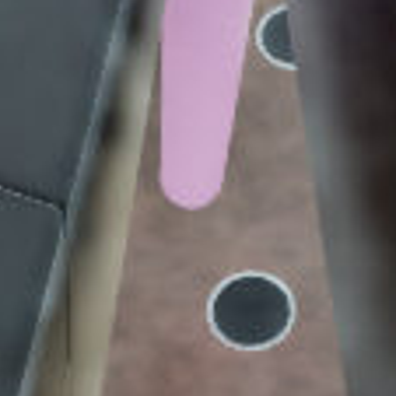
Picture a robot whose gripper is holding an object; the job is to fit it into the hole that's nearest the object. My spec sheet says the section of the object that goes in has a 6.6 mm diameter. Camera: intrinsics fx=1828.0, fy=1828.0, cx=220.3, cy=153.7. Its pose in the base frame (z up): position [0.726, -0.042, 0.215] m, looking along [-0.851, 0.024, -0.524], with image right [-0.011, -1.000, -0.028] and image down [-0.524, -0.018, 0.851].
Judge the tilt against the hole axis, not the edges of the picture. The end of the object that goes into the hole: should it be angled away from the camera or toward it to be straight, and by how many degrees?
Toward the camera, 2°
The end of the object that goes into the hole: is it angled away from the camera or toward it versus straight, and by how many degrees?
Away from the camera, 2°
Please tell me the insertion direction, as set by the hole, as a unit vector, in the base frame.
[-1.00, -0.03, 0.00]
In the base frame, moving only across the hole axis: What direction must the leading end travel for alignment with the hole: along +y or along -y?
-y
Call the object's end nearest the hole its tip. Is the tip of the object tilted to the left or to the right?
The tip is tilted to the left.
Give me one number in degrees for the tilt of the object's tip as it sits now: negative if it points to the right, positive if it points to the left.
+6°
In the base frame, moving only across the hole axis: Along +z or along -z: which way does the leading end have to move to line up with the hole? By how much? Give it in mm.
+z, 6 mm
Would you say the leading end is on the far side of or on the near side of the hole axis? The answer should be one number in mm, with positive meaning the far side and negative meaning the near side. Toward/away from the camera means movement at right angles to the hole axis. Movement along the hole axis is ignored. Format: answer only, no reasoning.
6
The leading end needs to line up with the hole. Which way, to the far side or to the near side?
Near side
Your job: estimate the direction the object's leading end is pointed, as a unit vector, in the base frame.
[-1.00, 0.07, -0.03]
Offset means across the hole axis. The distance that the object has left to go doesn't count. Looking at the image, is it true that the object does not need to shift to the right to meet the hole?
No
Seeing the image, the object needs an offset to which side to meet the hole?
The right
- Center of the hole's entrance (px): [251, 310]
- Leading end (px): [190, 184]
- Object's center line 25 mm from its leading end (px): [205, 24]
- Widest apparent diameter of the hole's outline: 79 px
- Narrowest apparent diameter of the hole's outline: 69 px
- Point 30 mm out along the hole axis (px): [239, 135]
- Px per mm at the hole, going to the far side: 9.8
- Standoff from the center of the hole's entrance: 13 mm
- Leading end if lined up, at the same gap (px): [246, 242]
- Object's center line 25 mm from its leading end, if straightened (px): [171, 15]
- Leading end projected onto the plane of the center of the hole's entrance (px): [198, 254]
